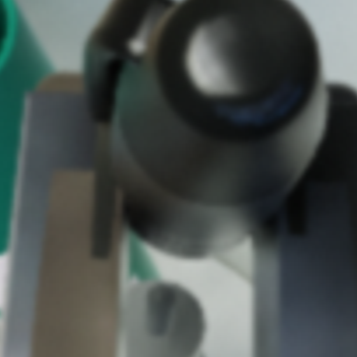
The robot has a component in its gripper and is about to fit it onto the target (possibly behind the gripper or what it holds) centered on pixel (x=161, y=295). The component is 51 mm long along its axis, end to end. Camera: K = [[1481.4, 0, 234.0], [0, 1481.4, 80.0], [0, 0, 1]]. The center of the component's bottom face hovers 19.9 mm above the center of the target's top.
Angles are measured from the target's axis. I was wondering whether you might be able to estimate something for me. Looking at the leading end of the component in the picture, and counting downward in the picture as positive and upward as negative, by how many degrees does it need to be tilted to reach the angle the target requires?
+7°

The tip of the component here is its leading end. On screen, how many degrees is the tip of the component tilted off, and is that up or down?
7°, up

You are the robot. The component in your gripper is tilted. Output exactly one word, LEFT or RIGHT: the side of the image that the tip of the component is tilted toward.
RIGHT

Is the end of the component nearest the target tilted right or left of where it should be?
right

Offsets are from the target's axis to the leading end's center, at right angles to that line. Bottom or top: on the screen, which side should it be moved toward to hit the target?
bottom

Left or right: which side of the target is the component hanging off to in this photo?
right

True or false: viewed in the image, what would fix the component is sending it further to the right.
False
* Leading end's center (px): (193, 178)
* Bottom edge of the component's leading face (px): (192, 259)
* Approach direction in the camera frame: [-0.09, 0.29, 0.95]
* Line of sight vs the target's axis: 9 deg
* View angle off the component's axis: 6 deg
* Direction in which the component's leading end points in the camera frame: [-0.06, 0.17, 0.98]
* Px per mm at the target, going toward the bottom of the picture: 11.4
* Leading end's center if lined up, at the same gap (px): (174, 254)
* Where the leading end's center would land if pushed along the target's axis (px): (178, 230)
